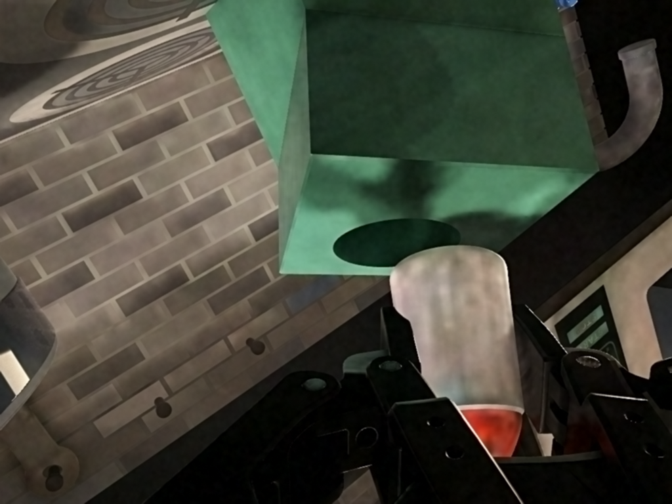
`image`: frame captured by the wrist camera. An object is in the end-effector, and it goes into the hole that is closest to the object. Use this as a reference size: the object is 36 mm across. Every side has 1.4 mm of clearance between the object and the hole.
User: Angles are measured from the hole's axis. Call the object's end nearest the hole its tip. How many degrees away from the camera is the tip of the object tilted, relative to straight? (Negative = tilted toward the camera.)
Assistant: 5°
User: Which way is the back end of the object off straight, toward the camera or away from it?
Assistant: Toward the camera, by 5°.
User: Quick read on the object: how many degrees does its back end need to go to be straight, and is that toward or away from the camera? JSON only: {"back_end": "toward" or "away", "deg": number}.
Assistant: {"back_end": "away", "deg": 5}
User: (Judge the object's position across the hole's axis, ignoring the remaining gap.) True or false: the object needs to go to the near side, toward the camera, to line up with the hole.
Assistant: True
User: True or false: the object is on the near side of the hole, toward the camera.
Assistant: False
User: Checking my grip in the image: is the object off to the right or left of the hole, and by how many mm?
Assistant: Right, 14 mm
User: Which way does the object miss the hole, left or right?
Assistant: right
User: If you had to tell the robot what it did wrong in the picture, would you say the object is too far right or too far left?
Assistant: I'd say it's too far right.
